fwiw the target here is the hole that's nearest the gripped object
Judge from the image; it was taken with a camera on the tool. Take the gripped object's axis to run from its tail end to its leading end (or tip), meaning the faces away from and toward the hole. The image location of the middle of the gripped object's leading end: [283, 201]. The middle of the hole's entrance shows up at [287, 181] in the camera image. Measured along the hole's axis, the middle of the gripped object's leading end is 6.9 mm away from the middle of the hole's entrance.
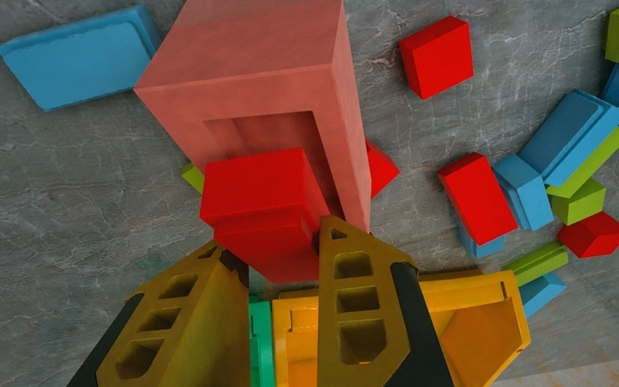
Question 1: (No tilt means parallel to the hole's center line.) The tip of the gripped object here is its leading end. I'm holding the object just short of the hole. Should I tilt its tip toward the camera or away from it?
Away from the camera.

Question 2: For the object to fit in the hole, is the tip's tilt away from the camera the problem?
No

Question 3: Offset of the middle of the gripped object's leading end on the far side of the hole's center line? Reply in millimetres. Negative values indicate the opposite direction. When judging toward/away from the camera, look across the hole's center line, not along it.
4

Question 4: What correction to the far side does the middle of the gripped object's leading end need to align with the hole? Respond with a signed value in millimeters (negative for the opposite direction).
-4

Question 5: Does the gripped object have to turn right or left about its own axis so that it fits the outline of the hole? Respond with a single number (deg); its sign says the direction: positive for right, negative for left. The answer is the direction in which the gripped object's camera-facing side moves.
-1
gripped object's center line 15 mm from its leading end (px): [283, 237]
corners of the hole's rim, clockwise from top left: [201, 120], [312, 110], [347, 224], [272, 224]
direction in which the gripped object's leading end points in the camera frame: [-0.04, -0.87, 0.49]
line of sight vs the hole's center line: 56 deg
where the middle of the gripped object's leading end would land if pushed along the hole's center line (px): [286, 186]
